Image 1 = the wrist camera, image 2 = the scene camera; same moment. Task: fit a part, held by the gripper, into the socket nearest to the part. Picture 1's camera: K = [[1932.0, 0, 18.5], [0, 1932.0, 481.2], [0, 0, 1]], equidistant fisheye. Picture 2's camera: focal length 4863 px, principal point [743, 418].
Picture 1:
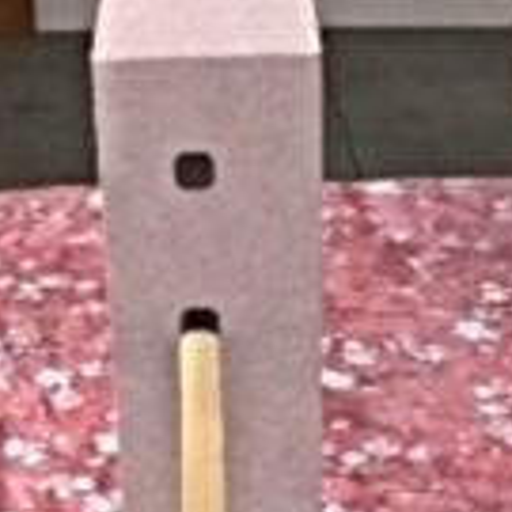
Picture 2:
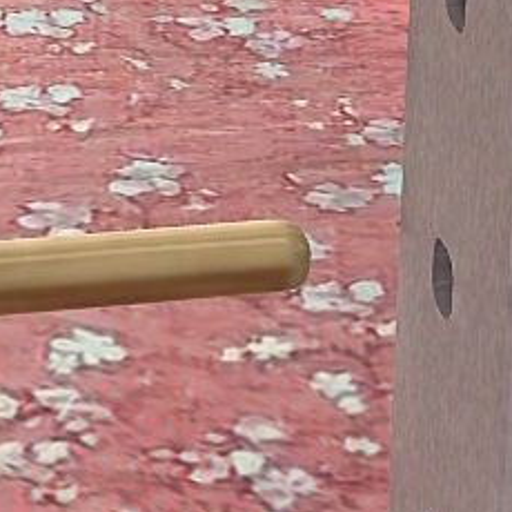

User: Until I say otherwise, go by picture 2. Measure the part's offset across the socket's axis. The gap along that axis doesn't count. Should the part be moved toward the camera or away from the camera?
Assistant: away from the camera

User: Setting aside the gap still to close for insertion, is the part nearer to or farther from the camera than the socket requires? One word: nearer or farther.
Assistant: nearer

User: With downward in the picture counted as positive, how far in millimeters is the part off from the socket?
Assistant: -3.7 mm

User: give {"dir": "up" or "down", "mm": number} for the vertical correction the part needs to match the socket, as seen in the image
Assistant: {"dir": "down", "mm": 3.7}

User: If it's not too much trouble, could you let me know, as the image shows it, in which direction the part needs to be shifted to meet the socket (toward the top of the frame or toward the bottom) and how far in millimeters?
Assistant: Toward the bottom of the frame, 3.7 mm
